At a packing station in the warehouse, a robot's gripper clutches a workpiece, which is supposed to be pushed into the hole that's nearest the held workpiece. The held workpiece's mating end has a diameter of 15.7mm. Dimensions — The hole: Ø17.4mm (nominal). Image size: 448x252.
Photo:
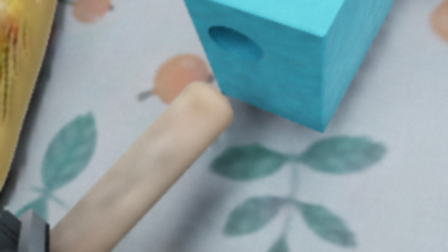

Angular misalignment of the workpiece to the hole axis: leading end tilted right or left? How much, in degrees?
14° right

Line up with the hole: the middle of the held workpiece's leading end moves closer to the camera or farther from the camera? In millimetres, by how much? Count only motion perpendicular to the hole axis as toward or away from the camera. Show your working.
Leading end at [219, 93], hole at [235, 43]
Gap along the axis ≈ 16.2 mm
Pushed straight in, it lands at [247, 43]
Its miss has a component of 6.0 px closer to the camera
Scale that way ≈ 1.36 px/mm
Offset = 6.0 / 1.36 = 4.4 mm
So: 4.4 mm farther

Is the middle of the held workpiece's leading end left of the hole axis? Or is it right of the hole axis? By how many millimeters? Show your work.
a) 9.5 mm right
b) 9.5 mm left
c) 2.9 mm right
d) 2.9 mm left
Leading end at [219, 93], hole at [235, 43]
Gap along the axis ≈ 16.2 mm
Pushed straight in, it lands at [247, 43]
Its miss has a component of 10.2 px right
Scale that way ≈ 3.57 px/mm
Offset = 10.2 / 3.57 = 2.9 mm
So: c

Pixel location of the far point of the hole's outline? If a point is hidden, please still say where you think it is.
[230, 53]

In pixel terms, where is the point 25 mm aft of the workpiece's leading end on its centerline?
[157, 159]

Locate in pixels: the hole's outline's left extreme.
[208, 29]

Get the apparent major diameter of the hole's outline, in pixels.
61

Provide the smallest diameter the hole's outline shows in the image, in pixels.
23

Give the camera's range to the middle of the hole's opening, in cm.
16.6 cm

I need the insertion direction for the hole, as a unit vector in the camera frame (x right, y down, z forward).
[0.49, -0.87, 0.06]

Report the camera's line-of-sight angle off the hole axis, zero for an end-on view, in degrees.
69

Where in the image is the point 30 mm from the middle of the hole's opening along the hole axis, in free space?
[185, 135]

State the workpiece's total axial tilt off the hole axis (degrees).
14
